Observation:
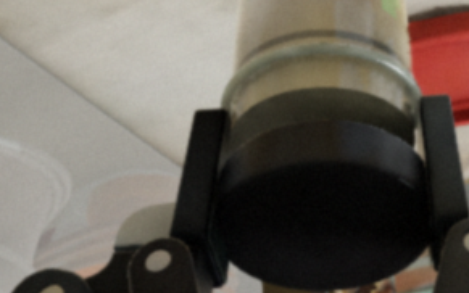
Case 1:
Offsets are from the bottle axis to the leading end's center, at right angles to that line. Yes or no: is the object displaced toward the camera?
No

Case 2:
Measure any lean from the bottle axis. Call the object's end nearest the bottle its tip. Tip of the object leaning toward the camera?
No
